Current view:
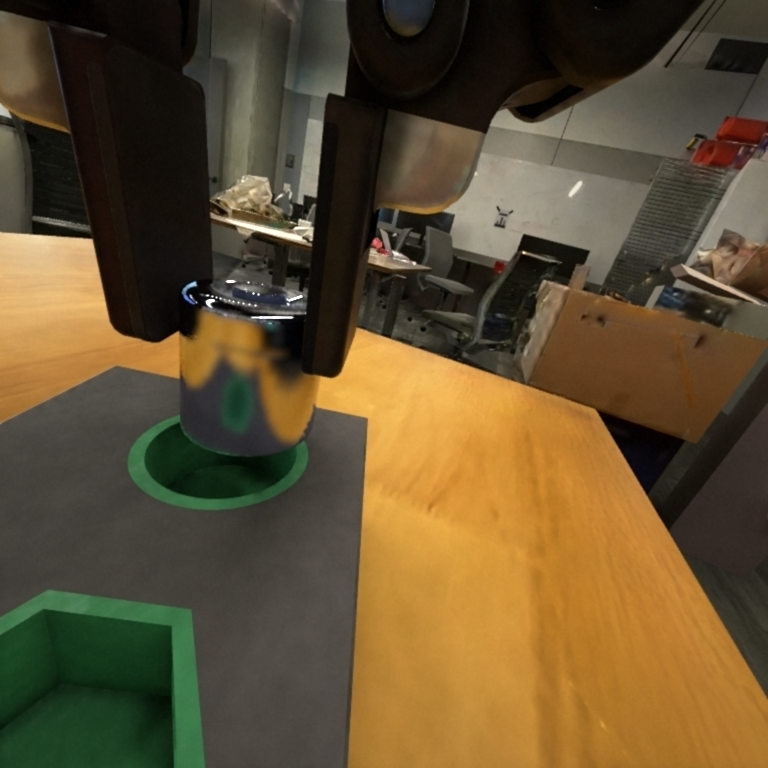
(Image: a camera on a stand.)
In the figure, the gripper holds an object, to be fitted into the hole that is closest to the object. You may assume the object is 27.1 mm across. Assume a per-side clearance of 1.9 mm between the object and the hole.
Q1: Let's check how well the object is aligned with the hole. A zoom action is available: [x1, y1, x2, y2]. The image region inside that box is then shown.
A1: [90, 280, 400, 590]
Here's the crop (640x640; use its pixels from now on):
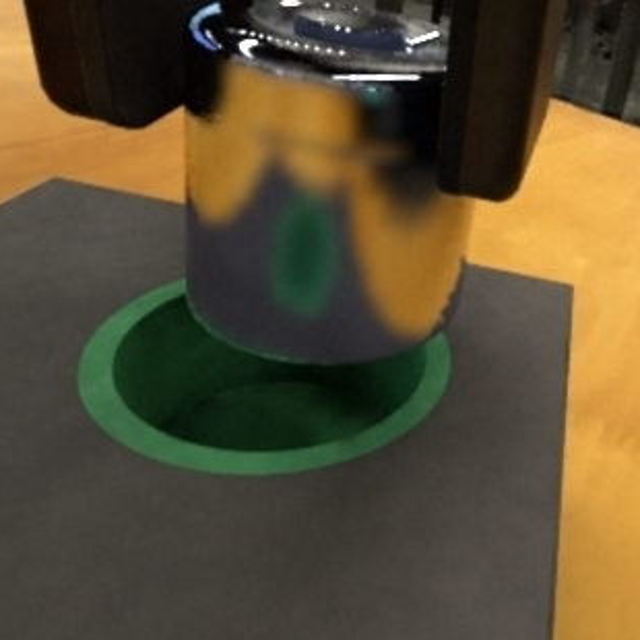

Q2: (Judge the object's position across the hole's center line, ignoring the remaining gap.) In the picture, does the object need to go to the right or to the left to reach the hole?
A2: It needs to go to the left.

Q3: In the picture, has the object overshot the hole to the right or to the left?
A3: It has overshot to the right.

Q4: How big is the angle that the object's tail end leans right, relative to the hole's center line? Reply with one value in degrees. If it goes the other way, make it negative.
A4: -1

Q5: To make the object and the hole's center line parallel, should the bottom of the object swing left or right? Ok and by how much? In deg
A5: left, 1°
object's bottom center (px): x=332, y=289
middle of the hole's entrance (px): x=283, y=349
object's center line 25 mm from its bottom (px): x=351, y=62
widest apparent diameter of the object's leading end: 272 px
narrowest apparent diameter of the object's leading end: 136 px
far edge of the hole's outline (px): x=293, y=276
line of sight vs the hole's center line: 53°
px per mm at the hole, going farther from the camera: 5.6

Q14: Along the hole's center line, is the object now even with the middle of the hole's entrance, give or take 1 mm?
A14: no
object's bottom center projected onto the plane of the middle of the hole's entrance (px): x=325, y=351
